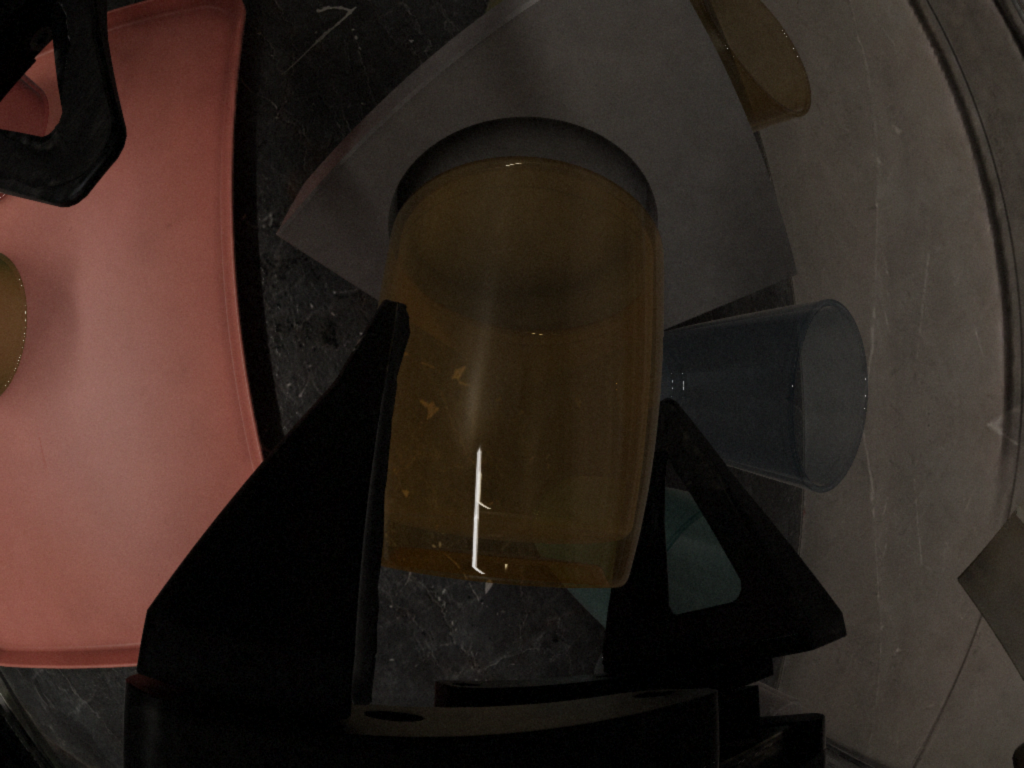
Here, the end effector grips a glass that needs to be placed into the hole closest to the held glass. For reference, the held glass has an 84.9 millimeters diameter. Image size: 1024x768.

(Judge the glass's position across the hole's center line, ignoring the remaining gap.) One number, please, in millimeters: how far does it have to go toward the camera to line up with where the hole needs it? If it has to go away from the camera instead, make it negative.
+3.9 mm

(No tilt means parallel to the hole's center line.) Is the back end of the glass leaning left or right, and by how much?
Left, 6°

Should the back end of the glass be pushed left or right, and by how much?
Right, 6°

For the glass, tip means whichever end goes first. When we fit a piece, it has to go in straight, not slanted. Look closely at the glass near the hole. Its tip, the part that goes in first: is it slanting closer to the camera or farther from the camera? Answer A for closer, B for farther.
A

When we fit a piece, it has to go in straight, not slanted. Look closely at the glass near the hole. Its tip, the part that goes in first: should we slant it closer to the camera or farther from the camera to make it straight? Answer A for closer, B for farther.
B

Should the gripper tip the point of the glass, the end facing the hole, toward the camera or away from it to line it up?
Away from it
